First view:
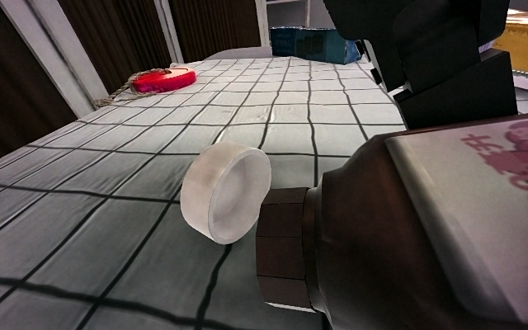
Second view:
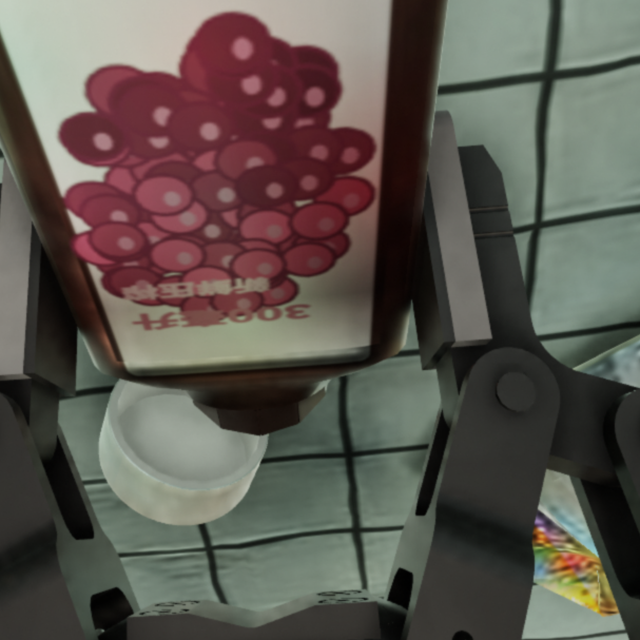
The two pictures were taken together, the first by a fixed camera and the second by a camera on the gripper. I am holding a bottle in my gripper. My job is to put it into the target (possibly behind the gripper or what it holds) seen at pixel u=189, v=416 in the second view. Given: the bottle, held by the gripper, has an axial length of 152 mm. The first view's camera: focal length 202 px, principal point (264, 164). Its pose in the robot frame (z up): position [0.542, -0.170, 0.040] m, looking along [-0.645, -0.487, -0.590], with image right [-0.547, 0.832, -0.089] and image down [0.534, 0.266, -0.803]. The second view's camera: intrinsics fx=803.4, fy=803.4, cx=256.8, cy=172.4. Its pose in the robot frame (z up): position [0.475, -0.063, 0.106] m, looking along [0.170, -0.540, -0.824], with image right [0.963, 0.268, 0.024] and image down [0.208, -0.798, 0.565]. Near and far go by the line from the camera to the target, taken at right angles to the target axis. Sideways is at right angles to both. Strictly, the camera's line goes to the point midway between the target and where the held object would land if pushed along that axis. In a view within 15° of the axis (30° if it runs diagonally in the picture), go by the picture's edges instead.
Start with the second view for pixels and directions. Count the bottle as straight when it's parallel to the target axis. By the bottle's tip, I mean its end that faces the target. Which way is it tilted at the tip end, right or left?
right
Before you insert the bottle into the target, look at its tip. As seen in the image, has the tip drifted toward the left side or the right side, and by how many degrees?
The right side, 15 degrees
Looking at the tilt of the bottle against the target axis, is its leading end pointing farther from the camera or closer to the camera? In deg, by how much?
18° farther
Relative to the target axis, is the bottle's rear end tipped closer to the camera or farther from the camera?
closer
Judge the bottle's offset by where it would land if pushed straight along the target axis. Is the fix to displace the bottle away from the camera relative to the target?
No
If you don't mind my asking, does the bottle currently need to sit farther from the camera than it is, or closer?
closer
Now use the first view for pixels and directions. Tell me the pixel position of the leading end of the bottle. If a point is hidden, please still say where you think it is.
(276, 242)
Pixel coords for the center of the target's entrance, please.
(245, 196)
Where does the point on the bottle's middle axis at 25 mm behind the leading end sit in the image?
(369, 245)
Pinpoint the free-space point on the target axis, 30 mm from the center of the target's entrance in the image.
(322, 229)
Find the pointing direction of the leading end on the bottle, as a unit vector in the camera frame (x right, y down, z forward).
[-0.93, 0.11, 0.36]
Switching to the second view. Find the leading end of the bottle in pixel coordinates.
(258, 366)
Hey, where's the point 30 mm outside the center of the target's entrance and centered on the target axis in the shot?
(221, 324)
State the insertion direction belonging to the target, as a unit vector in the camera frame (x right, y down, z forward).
[-0.27, 0.80, 0.54]
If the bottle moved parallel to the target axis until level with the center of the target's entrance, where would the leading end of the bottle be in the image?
(235, 423)
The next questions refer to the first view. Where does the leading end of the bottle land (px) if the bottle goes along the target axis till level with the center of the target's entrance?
(227, 216)
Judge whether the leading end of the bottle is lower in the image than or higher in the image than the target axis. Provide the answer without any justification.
lower
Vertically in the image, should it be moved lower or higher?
Higher
